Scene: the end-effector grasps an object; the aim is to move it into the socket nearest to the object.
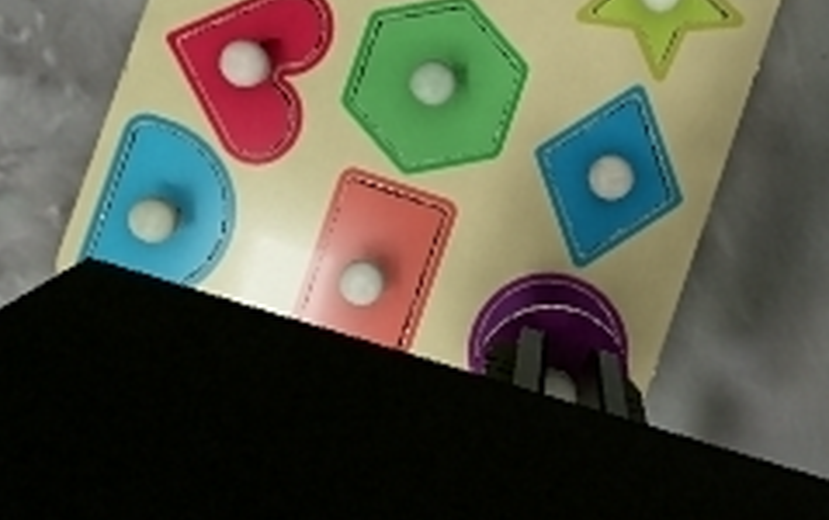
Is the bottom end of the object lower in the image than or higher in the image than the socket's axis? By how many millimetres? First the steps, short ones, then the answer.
Leading end at [550, 381], socket at [548, 352]
Gap along the axis ≈ 26.5 mm
Pushed straight in, it lands at [546, 359]
Its miss has a component of 6.7 px down in the image
Scale that way ≈ 3.26 px/mm
Offset = 6.7 / 3.26 = 2.1 mm
=> lower, 2.1 mm

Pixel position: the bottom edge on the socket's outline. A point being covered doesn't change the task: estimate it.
[548, 423]

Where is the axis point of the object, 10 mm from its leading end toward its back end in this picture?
[552, 394]

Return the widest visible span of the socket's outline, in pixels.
142 px

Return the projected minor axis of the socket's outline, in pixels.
138 px

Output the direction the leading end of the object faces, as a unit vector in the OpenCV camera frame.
[-0.04, -0.08, 1.00]

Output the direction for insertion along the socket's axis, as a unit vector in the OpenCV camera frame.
[-0.06, 0.00, 1.00]
